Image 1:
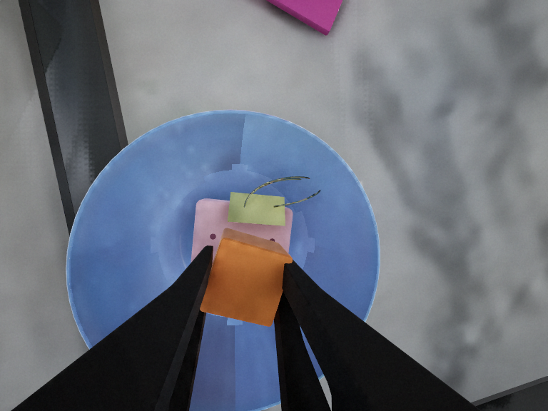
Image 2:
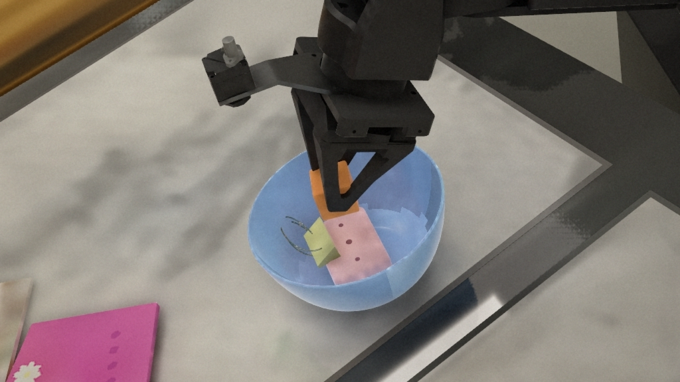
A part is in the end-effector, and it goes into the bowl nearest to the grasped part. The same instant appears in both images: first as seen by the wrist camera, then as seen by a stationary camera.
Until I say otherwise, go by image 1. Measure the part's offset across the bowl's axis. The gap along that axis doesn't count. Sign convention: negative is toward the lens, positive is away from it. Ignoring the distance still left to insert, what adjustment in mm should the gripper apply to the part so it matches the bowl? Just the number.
1.8
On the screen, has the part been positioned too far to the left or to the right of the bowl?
It has been positioned too far to the right.
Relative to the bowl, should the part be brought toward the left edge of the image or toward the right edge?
It should be brought toward the left edge.
